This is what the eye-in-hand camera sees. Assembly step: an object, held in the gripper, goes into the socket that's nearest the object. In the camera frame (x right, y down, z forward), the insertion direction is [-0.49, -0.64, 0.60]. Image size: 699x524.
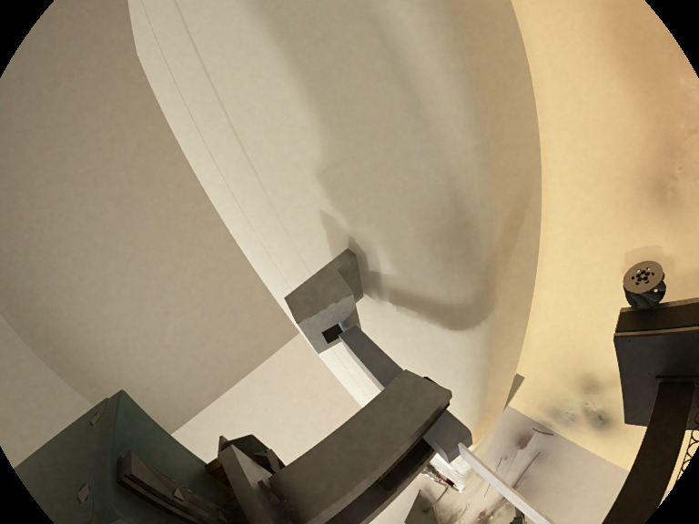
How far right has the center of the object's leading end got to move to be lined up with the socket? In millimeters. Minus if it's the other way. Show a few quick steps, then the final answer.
Leading end at [349, 337], socket at [333, 333]
Gap along the axis ≈ 5.3 mm
Pushed straight in, it lands at [345, 330]
Its miss has a component of 11.8 px right
Scale that way ≈ 1.61 px/mm
Offset = 11.8 / 1.61 = 7.3 mm
So: -7.3
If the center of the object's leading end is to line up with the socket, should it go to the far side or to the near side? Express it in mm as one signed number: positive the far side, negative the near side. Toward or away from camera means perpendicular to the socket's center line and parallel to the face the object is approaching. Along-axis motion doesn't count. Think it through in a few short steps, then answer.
Leading end at [349, 337], socket at [333, 333]
Gap along the axis ≈ 5.3 mm
Pushed straight in, it lands at [345, 330]
Its miss has a component of 3.5 px to the far side
Scale that way ≈ 0.7 px/mm
Offset = 3.5 / 0.7 = 5.0 mm
So: -5.0
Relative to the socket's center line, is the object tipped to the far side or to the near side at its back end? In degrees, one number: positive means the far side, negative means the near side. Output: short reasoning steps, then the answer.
If it were straight, the object would be seen about 66° from end-on
It's seen about 38° from end-on
Its back end leans 66 - 38 = 28° to the near side, so its leading end points to the far side
So: -28
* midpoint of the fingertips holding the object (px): [431, 401]
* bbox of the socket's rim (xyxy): [321, 322, 345, 344]
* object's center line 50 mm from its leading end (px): [393, 383]
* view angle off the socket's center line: 64°
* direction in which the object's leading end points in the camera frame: [-0.41, -0.23, 0.88]
